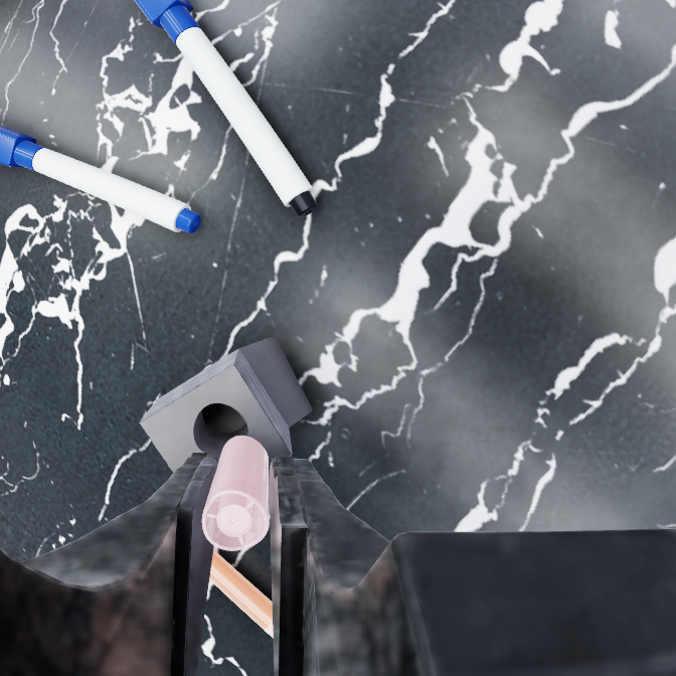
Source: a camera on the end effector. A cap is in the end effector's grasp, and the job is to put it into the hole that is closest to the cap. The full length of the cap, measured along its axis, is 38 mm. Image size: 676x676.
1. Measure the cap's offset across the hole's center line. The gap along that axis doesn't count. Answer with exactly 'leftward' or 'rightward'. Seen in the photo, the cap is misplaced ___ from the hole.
rightward

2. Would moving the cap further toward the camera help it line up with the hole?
Yes

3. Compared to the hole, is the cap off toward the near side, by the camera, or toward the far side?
Toward the far side, 5.2 mm.
